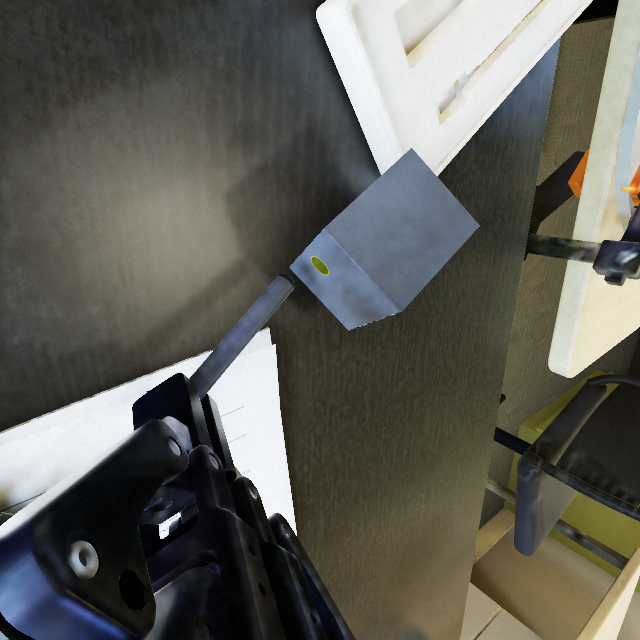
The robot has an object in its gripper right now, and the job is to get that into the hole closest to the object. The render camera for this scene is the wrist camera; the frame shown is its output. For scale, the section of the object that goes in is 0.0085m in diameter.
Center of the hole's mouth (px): (319, 265)
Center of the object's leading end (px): (290, 277)
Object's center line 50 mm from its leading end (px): (211, 370)
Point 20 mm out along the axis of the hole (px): (286, 298)
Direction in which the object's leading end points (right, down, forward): [0.56, -0.73, 0.39]
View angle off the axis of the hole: 67°
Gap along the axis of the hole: 11 mm
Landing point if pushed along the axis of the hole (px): (307, 260)
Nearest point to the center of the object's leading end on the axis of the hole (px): (302, 282)
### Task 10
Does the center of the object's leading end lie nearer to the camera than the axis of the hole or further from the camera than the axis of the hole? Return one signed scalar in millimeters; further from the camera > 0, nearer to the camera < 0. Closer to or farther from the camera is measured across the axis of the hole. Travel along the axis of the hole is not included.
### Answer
+6
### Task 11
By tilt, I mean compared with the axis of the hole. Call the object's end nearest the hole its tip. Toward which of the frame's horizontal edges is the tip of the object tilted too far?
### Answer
Toward the top edge
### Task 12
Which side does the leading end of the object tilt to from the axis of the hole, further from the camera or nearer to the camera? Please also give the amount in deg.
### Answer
Further, 5°
